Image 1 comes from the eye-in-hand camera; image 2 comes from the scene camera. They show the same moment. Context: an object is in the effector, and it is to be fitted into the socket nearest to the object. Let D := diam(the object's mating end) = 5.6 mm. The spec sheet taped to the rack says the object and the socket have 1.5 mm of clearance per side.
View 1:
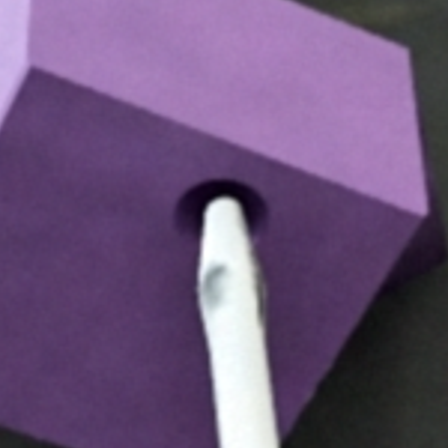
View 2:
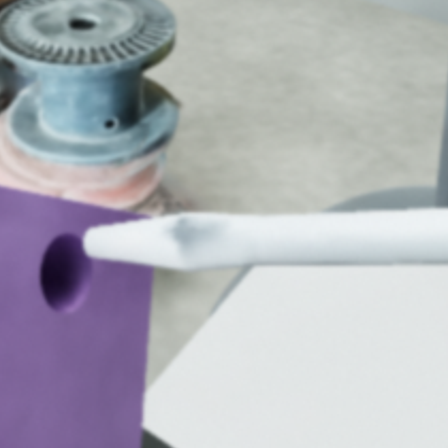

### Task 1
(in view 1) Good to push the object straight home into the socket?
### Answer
No. Swing the object's back end 2.8° left, pivoting on its leading end. Move the object 3.5 mm to the far side. Then push it straight in.
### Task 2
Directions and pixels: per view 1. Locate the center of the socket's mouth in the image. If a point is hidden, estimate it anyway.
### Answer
(221, 217)
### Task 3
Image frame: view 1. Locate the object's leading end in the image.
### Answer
(224, 213)
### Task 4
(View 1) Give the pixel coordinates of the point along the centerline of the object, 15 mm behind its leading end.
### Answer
(236, 314)
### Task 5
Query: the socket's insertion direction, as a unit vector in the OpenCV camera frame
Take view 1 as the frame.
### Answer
[-0.07, -0.70, 0.71]
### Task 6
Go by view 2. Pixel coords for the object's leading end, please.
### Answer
(92, 242)
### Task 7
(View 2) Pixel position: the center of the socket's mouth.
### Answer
(67, 273)
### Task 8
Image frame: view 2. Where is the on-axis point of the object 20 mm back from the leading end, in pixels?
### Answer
(277, 237)
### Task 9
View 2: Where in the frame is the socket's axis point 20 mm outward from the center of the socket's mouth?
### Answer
(236, 284)
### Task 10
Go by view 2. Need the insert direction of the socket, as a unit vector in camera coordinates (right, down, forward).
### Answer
[-0.80, -0.05, 0.60]
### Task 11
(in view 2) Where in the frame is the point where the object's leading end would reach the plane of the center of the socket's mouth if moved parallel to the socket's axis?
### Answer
(61, 241)
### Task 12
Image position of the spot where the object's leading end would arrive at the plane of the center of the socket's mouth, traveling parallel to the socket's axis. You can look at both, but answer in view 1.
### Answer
(223, 185)
